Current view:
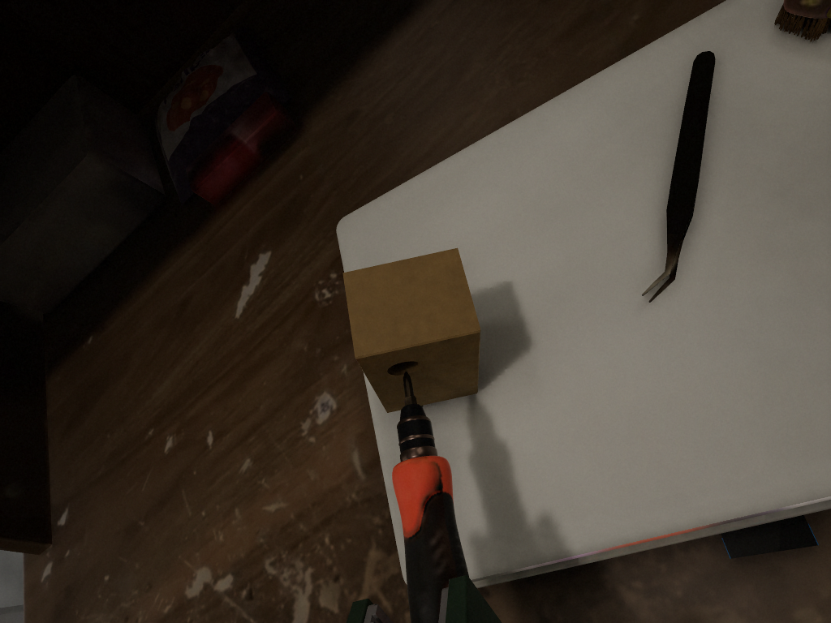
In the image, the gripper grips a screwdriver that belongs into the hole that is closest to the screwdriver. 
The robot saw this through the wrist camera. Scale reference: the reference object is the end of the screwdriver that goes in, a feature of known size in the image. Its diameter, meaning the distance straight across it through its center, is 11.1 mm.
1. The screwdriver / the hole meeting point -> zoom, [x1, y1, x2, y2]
[340, 290, 530, 480]
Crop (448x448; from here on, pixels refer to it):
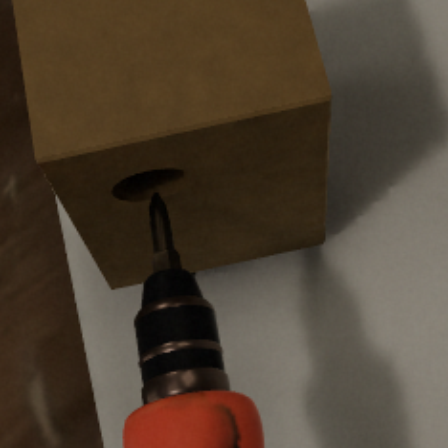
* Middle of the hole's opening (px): (152, 185)
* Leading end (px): (155, 193)
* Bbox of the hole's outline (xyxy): [111, 168, 192, 201]
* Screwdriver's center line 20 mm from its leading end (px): (176, 327)
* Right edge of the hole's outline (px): (192, 177)
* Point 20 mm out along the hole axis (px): (178, 320)
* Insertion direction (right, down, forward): [-0.19, -0.87, 0.46]
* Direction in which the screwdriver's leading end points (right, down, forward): [-0.15, -0.84, 0.53]
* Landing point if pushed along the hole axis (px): (153, 184)
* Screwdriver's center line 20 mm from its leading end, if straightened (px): (182, 329)

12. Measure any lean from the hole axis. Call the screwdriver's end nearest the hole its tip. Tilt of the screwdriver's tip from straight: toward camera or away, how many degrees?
Away, 5°

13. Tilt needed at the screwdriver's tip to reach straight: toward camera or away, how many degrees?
Toward, 5°

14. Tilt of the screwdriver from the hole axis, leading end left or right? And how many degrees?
2° right
